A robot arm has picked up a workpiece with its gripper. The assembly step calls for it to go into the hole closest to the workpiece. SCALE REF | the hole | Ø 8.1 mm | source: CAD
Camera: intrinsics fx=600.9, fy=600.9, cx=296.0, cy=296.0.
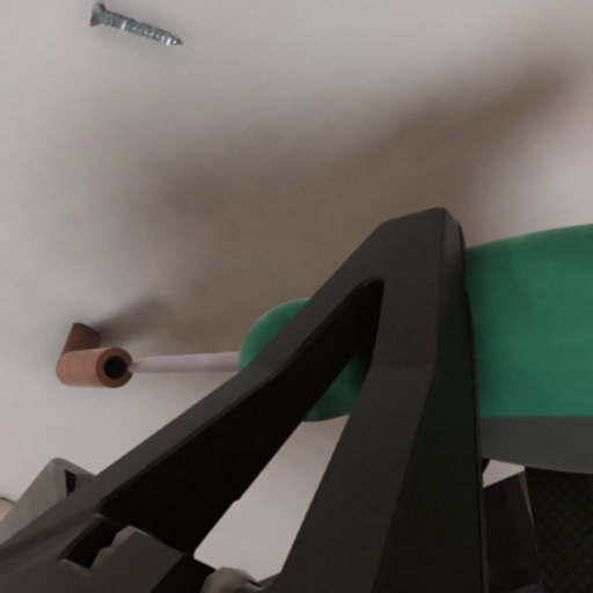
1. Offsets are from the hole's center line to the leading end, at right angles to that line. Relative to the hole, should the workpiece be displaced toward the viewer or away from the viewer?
Away from the viewer
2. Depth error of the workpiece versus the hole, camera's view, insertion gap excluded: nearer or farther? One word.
nearer
